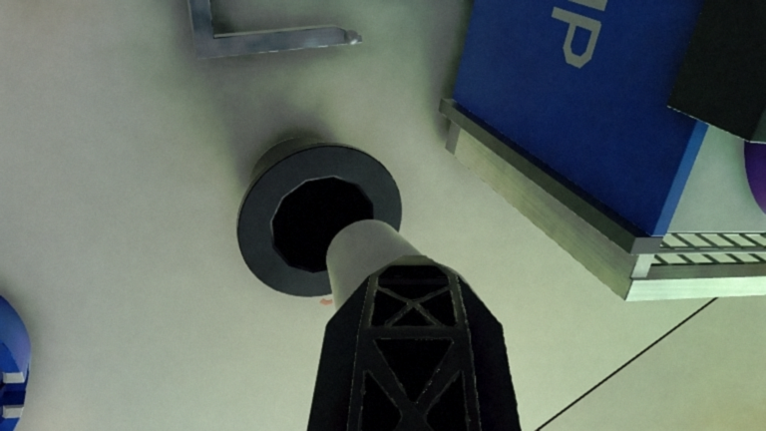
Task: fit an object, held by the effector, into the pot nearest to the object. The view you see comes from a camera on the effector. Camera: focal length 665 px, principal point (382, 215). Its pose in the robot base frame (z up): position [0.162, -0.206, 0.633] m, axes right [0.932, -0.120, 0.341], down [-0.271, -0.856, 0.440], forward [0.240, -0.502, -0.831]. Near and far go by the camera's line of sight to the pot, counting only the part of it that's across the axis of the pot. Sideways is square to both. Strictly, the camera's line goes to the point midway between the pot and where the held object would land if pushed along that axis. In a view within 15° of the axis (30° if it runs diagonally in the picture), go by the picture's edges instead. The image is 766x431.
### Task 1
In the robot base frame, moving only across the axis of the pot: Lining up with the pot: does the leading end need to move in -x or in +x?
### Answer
-x

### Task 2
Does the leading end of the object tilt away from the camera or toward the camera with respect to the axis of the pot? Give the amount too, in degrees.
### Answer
away, 1°

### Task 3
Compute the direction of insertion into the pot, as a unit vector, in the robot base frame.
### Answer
[0.00, 0.00, -1.00]

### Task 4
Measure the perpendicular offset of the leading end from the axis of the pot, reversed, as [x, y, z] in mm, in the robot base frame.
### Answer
[-4.0, -5.1, 0.0]

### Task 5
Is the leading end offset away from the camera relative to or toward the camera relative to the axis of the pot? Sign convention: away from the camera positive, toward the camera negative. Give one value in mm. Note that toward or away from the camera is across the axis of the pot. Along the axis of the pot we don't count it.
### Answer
-3.6

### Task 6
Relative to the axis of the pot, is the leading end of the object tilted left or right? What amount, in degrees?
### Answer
right, 2°

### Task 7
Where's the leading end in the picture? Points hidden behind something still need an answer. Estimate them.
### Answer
(364, 253)

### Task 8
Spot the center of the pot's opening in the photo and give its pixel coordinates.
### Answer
(323, 225)

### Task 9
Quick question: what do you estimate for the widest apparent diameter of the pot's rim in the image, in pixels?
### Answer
103 px

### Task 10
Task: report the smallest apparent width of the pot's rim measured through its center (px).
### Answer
88 px

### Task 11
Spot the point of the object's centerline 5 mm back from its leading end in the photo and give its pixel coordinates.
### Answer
(369, 263)

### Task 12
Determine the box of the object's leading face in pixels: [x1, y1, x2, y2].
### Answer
[325, 218, 401, 287]

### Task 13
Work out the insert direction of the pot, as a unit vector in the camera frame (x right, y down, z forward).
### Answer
[-0.34, -0.44, 0.83]

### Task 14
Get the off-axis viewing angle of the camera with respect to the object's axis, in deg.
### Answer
34°

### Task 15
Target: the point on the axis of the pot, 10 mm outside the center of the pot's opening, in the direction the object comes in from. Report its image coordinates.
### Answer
(333, 241)

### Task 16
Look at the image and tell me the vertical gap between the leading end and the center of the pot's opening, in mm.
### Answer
28.0 mm

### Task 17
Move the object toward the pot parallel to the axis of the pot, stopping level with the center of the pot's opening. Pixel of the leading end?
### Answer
(333, 207)
